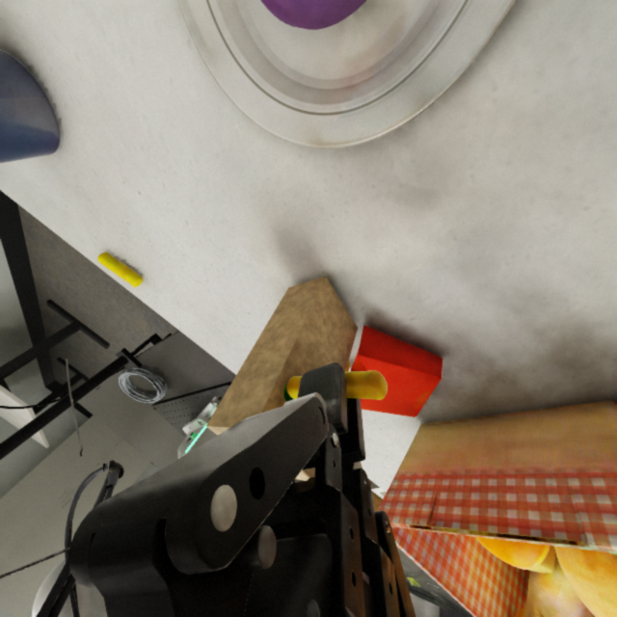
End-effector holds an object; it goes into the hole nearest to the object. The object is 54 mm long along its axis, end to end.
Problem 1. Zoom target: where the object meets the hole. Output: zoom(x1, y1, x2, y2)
zoom(260, 320, 380, 440)
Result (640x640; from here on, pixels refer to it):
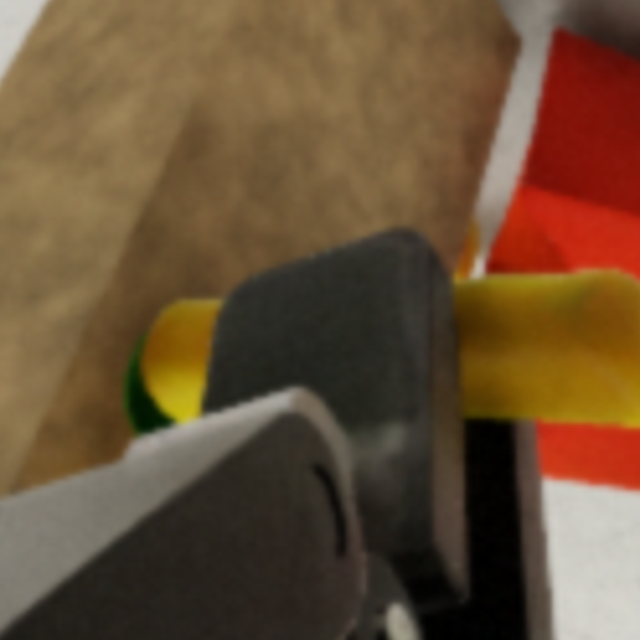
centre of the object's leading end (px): [171, 368]
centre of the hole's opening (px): [175, 401]
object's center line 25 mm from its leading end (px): [370, 361]
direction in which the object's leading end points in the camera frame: [-0.79, 0.19, 0.58]
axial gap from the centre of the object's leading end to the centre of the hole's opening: 1 mm
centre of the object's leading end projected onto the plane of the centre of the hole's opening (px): [164, 369]
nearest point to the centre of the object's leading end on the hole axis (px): [181, 400]
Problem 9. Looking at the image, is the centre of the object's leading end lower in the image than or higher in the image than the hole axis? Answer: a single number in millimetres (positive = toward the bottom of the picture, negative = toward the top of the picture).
-3
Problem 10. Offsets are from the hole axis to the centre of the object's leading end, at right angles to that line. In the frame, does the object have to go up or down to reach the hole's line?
It has to go down in the frame.
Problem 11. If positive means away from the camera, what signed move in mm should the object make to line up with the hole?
+2 mm
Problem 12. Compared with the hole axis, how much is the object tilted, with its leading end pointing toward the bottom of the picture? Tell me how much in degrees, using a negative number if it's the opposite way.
-0.5
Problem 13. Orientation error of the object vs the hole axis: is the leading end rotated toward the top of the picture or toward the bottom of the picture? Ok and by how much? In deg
0.5° up
